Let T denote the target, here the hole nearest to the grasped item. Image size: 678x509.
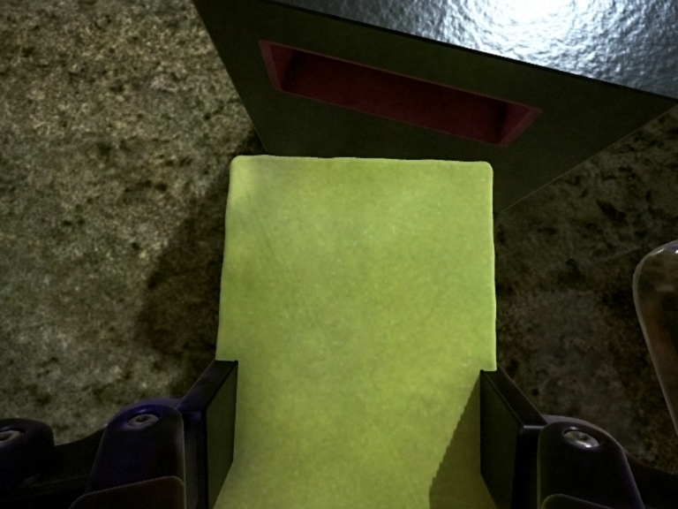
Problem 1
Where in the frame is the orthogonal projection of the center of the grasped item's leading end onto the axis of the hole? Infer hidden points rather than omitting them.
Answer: [372, 173]
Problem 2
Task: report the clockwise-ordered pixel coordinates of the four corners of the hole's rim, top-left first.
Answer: [268, 42], [532, 108], [497, 144], [281, 90]
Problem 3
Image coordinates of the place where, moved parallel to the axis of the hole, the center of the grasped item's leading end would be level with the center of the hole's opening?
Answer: [380, 95]
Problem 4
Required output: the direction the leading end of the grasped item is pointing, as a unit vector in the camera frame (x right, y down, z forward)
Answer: [0.04, -0.99, 0.15]
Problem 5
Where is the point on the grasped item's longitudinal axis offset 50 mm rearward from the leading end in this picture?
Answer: [354, 350]
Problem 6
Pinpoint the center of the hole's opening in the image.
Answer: [393, 98]
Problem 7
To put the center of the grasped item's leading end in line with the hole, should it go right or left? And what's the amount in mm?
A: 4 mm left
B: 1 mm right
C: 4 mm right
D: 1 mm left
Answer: C
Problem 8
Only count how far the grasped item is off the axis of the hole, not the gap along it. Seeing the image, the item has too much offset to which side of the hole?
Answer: The left
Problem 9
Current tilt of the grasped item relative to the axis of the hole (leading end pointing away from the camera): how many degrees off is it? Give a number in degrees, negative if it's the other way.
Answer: 2
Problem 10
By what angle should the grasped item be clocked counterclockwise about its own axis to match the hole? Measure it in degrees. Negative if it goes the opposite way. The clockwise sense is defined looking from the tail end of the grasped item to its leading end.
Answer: -1
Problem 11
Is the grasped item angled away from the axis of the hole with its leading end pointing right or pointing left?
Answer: left
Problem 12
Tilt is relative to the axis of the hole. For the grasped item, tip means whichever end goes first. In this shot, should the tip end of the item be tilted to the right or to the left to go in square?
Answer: It should be tilted to the right.
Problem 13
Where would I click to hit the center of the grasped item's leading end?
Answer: [359, 169]
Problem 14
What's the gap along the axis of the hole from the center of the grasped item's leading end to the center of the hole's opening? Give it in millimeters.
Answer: 23 mm
